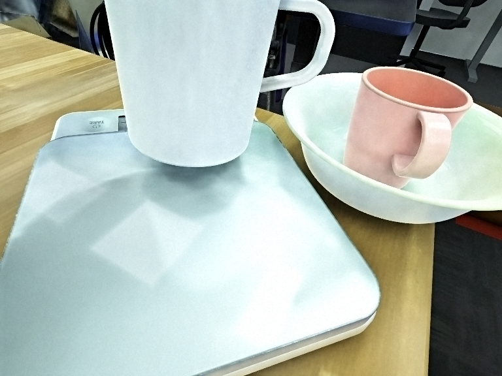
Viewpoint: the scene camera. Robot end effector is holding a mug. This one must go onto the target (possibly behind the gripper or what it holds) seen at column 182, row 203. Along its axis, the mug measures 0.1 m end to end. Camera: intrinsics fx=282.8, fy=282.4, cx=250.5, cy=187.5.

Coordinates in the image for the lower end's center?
(191, 135)

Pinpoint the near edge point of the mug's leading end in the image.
(195, 168)

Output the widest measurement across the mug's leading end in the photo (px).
119

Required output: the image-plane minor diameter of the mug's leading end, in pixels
58

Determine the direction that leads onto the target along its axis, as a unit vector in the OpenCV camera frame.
[-0.09, 0.73, 0.67]

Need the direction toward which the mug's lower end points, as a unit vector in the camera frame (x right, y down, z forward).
[-0.15, 0.77, 0.62]

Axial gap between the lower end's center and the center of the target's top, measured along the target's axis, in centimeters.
1.57 cm

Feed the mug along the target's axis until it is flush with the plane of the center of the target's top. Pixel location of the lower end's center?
(192, 157)

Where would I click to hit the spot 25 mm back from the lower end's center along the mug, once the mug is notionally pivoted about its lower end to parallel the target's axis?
(188, 93)

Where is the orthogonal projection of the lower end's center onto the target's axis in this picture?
(179, 179)

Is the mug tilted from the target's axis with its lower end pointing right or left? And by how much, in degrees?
5° left

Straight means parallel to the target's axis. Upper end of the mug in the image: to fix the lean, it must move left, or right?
left

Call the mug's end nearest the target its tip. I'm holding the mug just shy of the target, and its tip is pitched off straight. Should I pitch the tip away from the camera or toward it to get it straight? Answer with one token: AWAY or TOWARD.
AWAY

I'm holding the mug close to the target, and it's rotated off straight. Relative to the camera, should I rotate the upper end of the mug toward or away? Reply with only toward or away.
toward

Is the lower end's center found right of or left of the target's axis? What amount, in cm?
0.79 cm right

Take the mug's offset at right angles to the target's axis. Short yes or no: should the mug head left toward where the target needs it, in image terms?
Yes

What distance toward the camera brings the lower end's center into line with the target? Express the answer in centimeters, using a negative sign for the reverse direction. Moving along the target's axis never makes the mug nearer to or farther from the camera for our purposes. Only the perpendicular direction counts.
3.79

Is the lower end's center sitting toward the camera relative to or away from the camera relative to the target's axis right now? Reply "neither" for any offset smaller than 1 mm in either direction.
away
